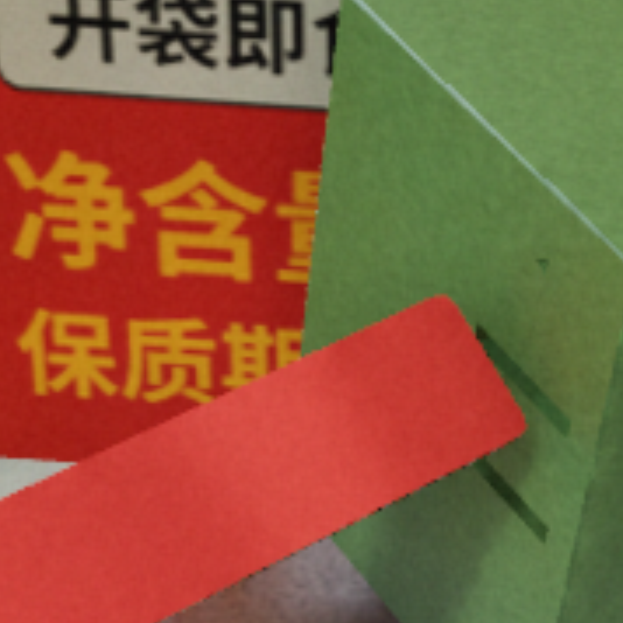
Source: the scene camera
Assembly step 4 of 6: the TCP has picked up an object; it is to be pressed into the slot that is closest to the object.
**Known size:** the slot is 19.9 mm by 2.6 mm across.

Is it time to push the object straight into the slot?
Not yet. Tilt the object's rear end 10° up in the image, pivoting on its leading end. Turn it 31° counterclockwise, as seen from its rear end. Shift the object 3.0 mm down in the image. Then guide it straight in.
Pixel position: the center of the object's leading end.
(487, 362)
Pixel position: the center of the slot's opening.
(521, 380)
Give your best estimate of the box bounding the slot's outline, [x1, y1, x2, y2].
[474, 323, 571, 439]
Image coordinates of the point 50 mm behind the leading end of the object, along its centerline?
(119, 543)
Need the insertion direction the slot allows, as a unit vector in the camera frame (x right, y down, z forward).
[0.81, -0.29, 0.50]
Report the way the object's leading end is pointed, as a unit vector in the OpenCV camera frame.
[0.76, -0.44, 0.48]
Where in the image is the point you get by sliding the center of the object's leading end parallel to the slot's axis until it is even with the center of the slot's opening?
(516, 354)
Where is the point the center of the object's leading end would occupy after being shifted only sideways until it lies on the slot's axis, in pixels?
(492, 388)
